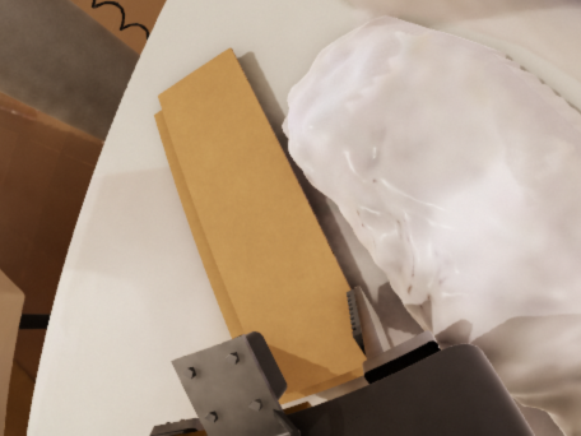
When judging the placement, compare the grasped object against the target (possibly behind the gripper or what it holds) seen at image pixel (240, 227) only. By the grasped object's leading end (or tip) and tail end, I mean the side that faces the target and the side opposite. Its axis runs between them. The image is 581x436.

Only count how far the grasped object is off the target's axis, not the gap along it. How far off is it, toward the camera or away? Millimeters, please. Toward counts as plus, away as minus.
+5 mm

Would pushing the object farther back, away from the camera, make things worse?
No

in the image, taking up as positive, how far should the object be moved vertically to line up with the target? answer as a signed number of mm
-12 mm
